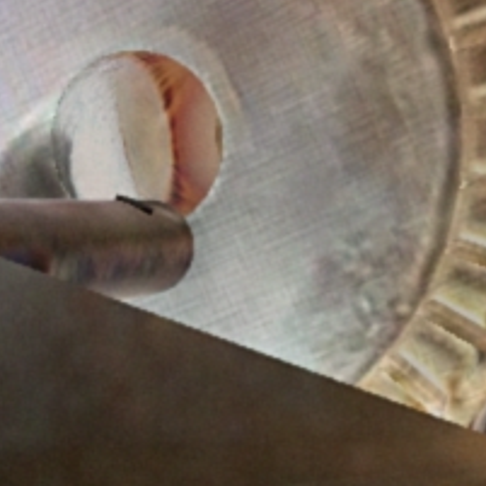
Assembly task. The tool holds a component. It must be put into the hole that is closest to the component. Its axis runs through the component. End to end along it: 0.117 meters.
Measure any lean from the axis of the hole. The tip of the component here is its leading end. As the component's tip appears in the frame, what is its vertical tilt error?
Tip tilted down

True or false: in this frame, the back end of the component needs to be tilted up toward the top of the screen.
False

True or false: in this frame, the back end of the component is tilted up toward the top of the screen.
True

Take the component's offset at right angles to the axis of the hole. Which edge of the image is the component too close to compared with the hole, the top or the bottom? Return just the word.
bottom
